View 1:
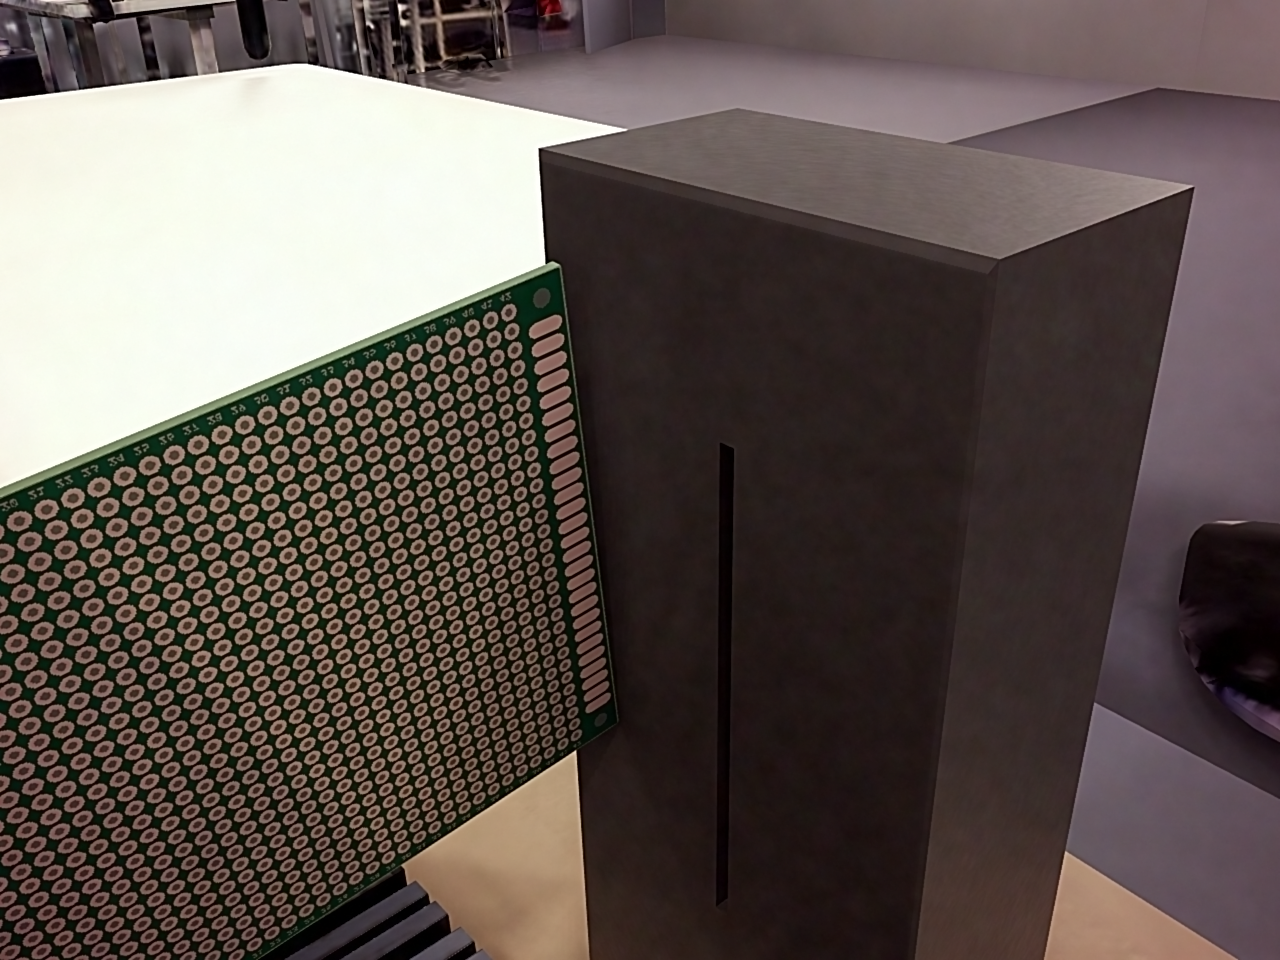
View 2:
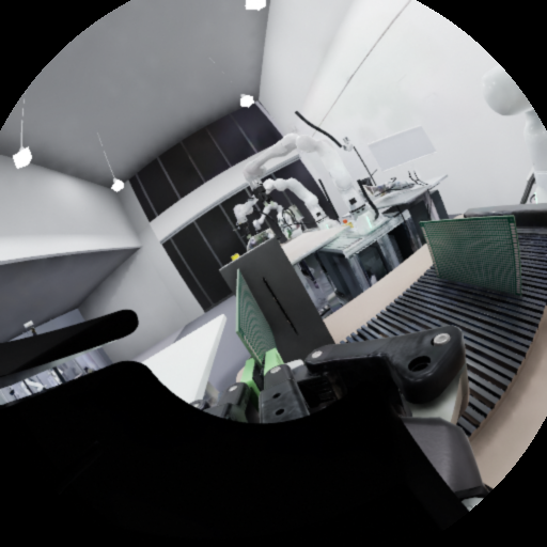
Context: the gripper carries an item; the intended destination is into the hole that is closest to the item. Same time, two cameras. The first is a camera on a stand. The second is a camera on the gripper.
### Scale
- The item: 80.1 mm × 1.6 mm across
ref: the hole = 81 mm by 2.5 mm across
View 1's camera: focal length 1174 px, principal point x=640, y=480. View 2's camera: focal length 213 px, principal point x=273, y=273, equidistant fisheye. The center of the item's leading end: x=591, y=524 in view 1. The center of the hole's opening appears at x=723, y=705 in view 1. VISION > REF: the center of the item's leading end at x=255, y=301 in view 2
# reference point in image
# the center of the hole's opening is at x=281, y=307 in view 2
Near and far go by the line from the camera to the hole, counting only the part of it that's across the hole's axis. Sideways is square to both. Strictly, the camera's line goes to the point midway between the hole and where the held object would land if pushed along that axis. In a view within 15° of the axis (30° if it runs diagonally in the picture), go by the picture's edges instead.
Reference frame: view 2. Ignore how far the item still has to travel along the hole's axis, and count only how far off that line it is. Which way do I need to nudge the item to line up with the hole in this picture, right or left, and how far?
Right, 23.5 mm

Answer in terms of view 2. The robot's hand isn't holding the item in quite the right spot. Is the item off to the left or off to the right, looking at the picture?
It's off to the left.

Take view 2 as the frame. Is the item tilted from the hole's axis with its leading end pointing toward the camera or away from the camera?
Toward

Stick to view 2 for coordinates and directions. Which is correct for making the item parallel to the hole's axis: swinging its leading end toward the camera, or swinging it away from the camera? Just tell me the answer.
Away

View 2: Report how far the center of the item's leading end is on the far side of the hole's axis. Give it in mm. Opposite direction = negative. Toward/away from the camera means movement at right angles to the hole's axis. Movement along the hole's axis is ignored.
-20.0

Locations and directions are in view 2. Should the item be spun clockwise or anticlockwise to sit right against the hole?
anticlockwise

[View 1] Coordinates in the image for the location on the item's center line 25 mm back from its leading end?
x=436, y=609

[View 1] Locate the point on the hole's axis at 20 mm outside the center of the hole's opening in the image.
x=615, y=772

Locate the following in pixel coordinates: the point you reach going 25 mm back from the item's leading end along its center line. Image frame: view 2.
x=257, y=311

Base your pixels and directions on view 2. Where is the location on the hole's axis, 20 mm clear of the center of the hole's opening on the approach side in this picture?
x=284, y=313

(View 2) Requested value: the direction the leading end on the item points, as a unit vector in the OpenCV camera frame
[-0.15, -0.27, 0.95]

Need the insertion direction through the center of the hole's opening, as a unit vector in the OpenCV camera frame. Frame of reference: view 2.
[-0.13, -0.12, 0.98]

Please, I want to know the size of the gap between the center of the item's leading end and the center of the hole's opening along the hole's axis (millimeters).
6.3 mm

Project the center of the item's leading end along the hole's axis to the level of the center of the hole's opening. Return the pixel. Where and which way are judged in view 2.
x=255, y=300

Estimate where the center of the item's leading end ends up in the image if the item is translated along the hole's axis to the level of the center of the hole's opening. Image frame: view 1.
x=625, y=509

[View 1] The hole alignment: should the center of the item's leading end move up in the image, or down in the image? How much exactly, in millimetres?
Down, 30.8 mm

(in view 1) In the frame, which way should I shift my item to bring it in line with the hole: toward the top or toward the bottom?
bottom
